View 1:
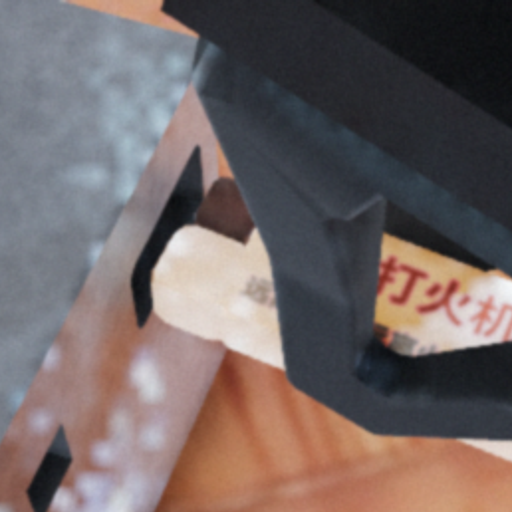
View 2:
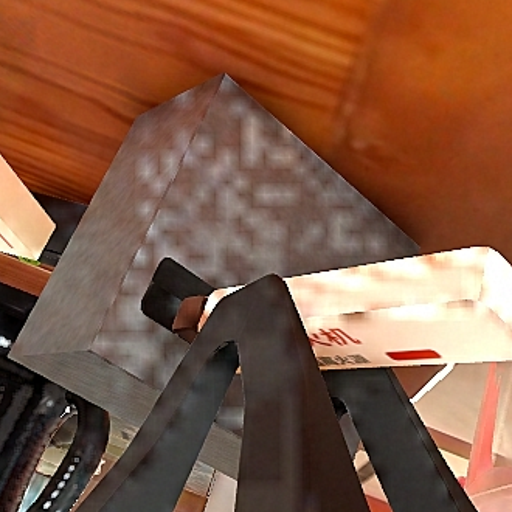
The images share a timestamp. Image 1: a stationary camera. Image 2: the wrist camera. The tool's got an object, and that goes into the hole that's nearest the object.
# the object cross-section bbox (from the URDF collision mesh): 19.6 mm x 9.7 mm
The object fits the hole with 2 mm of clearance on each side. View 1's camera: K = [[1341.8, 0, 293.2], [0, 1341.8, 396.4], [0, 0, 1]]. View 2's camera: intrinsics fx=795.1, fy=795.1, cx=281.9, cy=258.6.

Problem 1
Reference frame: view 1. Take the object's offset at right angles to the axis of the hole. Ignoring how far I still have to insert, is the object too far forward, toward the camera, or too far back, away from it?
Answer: It's too far forward.

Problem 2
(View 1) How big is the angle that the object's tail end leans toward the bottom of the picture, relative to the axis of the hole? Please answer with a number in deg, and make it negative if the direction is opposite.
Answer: 4.7

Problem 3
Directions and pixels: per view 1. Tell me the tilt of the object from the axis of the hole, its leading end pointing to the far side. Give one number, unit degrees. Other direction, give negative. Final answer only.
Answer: -0.5

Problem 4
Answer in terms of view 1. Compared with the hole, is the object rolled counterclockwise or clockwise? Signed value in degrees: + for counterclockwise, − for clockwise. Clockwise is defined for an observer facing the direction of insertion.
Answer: 1.3

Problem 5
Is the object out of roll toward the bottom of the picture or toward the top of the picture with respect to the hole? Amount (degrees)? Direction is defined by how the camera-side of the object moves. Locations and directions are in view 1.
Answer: down, 1.3°

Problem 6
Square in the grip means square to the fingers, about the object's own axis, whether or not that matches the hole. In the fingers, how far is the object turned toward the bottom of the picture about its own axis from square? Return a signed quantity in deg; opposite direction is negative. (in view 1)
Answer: 1.4

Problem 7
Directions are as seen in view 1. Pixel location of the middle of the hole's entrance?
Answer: (169, 236)

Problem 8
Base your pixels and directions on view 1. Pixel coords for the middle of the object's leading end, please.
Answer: (178, 241)

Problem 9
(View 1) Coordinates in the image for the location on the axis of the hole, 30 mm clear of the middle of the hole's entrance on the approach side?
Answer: (384, 300)

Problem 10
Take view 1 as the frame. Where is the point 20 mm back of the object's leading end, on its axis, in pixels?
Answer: (321, 297)

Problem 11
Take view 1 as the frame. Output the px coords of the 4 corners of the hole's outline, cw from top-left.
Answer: (199, 137), (204, 202), (139, 335), (129, 276)

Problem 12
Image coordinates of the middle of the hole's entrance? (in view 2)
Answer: (193, 309)

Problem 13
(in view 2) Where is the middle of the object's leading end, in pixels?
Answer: (205, 335)

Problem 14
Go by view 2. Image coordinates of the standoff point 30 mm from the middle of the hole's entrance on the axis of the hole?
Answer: (284, 297)

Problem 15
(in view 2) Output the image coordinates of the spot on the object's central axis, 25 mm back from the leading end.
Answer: (289, 326)

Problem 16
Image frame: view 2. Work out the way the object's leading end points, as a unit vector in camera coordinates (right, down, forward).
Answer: [-0.70, 0.13, 0.70]

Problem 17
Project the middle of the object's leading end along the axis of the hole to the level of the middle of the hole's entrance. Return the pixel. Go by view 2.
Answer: (196, 336)

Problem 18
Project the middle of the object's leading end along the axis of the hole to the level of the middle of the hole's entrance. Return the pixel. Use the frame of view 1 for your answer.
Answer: (156, 235)

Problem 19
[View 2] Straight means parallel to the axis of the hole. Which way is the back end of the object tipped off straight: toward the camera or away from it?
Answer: The back end is tipped away from the camera.
